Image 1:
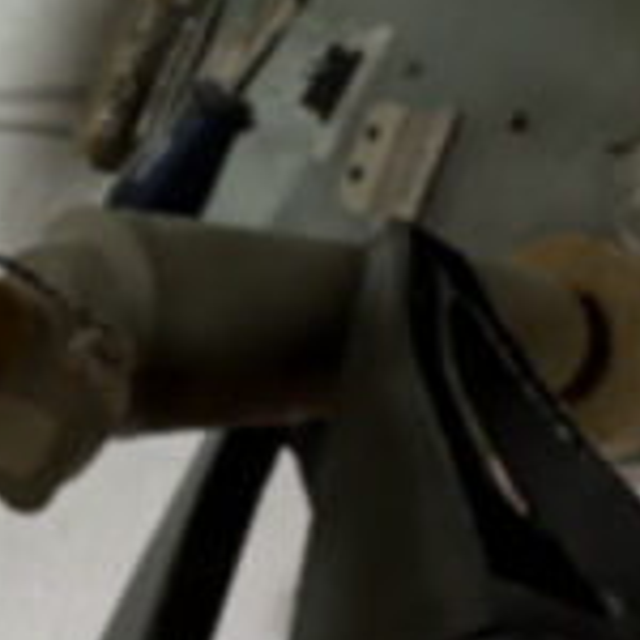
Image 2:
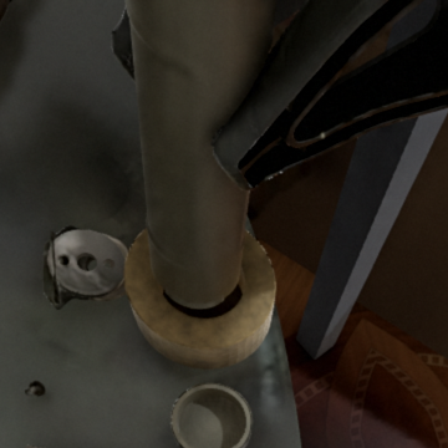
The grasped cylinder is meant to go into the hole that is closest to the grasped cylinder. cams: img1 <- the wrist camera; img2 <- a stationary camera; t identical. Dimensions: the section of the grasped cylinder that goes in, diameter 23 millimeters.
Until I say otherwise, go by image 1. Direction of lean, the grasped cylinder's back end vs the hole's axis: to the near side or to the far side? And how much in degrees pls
8° to the near side

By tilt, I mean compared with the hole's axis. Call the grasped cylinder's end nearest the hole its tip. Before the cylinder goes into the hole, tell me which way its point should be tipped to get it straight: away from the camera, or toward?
Toward

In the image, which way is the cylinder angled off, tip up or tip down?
Tip up

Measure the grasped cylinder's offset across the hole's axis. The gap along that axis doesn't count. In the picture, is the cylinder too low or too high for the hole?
It's too high in the picture.

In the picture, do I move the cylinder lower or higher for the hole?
Move it lower in the picture.

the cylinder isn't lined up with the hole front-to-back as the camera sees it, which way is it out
back, away from the camera
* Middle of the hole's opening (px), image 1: (554, 345)
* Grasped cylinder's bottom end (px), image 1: (542, 334)
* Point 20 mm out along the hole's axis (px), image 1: (491, 335)
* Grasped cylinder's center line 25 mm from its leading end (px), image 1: (476, 332)
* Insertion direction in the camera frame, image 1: [0.56, 0.02, 0.83]
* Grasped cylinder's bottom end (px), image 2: (195, 279)
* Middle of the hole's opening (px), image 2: (202, 278)
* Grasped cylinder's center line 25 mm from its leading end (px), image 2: (197, 219)
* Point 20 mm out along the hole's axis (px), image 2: (198, 242)
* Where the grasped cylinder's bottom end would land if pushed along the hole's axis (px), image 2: (196, 283)
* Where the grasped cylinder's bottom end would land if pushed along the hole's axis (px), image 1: (548, 336)

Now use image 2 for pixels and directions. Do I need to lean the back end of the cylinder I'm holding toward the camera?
Yes.

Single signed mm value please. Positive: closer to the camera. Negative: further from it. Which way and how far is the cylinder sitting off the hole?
1

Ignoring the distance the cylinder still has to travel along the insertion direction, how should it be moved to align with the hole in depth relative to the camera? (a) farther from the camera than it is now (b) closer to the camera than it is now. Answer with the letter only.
a

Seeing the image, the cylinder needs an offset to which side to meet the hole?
The right
